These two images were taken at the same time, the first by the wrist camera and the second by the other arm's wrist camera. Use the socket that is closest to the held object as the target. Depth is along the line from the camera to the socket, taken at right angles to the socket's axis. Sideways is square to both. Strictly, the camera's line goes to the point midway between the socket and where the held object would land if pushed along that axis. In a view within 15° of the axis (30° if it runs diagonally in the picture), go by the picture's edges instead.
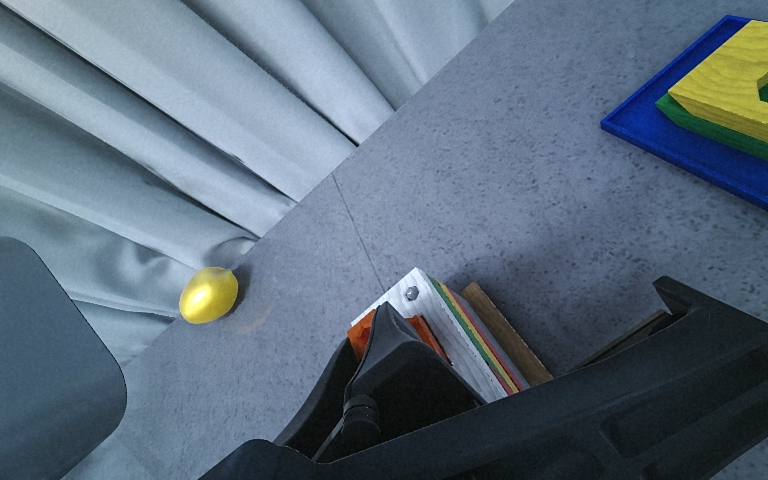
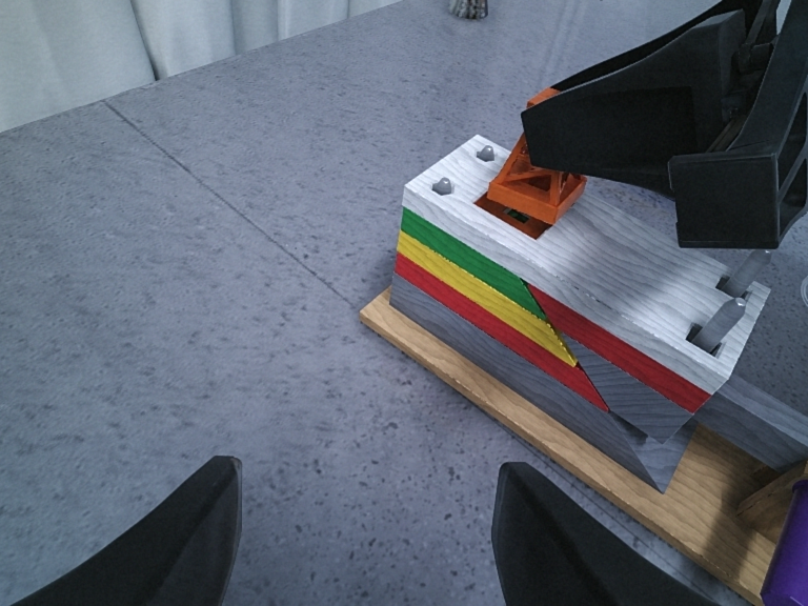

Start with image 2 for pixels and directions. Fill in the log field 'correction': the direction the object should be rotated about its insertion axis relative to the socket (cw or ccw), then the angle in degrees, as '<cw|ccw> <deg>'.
cw 2

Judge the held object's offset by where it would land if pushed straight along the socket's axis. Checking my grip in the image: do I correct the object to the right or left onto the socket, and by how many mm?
Left, 4.0 mm

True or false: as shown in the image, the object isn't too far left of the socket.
True

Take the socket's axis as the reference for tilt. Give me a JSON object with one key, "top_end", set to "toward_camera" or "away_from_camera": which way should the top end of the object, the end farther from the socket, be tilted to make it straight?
{"top_end": "toward_camera"}

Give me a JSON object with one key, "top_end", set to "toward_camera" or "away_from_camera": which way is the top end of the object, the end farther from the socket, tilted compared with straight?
{"top_end": "away_from_camera"}

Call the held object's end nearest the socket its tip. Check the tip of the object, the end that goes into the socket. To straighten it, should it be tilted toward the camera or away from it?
Away from it

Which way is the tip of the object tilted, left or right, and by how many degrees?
Right, 6 degrees

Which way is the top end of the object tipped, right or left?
It's tipped left.
